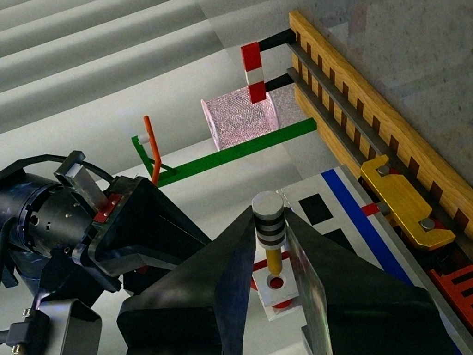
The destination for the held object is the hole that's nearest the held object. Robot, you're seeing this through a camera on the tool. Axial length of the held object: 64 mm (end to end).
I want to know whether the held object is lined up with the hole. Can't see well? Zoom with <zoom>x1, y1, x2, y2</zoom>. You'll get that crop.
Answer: <zoom>220, 230, 320, 330</zoom>
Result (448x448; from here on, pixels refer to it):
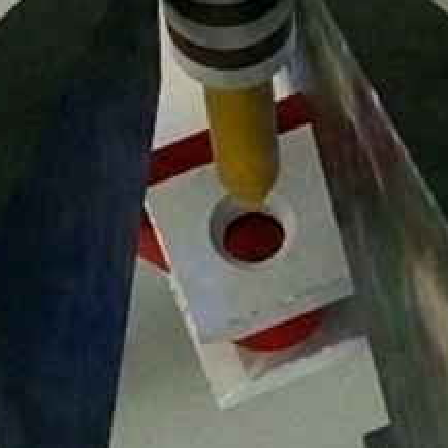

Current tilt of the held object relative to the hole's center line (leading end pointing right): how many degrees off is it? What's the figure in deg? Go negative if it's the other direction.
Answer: -1

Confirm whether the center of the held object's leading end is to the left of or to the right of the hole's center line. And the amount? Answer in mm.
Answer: 0.6 mm right

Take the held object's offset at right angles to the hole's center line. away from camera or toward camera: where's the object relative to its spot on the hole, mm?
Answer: toward camera, 2.7 mm

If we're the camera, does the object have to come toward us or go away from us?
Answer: away from us

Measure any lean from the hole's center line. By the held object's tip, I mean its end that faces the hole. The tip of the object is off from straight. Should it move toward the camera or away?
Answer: away

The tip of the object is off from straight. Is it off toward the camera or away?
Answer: toward

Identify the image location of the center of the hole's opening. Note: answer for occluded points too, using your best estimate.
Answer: (251, 228)

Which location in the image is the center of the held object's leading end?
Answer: (251, 198)

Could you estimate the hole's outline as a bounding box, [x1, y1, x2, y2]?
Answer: [213, 192, 289, 264]

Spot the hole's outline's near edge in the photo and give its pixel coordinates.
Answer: (257, 264)

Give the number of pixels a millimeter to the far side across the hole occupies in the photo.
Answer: 7.1

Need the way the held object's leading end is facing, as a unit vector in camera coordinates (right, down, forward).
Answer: [0.13, 0.68, 0.72]

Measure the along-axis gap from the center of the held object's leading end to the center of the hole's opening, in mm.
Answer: 13.8

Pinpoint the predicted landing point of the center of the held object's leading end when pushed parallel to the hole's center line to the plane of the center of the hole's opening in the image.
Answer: (259, 246)

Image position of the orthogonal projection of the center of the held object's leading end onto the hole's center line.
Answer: (243, 180)
